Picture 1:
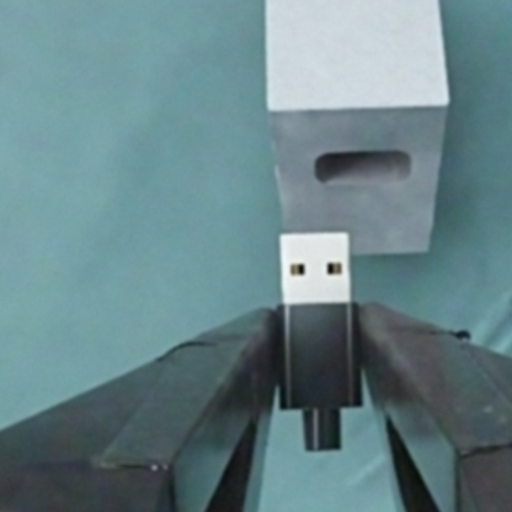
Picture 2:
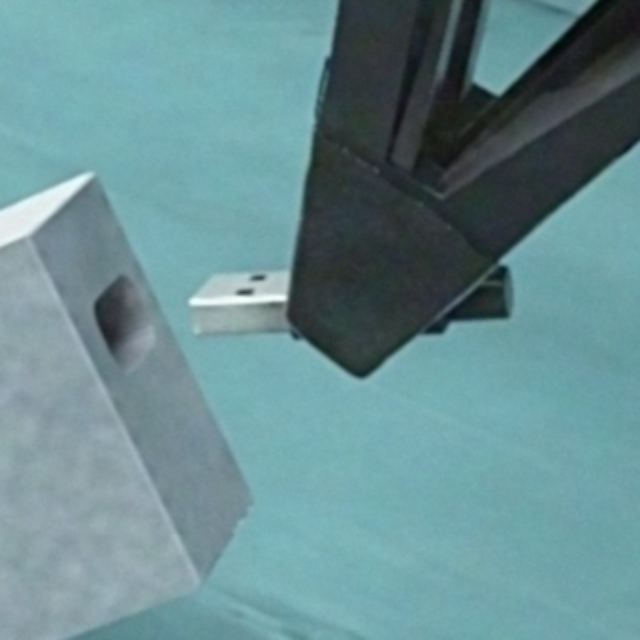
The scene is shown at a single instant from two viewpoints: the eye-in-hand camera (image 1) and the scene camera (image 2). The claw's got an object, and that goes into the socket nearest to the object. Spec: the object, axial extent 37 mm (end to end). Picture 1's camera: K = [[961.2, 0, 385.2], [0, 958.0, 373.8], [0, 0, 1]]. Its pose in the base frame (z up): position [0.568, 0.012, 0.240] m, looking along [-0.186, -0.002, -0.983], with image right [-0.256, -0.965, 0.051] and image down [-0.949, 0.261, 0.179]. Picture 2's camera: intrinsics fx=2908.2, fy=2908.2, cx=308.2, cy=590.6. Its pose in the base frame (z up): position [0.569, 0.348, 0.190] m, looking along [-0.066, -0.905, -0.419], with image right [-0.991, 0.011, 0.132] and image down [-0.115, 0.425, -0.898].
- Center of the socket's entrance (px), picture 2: (125, 323)
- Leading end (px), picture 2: (204, 305)
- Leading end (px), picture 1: (314, 236)
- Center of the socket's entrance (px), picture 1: (363, 168)
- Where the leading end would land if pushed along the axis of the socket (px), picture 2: (105, 345)
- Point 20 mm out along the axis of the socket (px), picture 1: (369, 266)
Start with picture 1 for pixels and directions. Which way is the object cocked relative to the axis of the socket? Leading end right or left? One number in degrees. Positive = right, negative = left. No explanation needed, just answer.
1
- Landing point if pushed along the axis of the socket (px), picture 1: (312, 169)
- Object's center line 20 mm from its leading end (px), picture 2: (367, 298)
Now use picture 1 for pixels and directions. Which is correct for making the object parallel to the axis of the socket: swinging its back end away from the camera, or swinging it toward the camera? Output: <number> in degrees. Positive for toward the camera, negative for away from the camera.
19
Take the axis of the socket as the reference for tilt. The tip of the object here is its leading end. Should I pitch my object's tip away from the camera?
Yes.
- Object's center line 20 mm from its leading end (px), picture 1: (319, 352)
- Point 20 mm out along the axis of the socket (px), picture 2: (266, 265)
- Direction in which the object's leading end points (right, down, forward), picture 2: [-0.97, 0.02, 0.24]
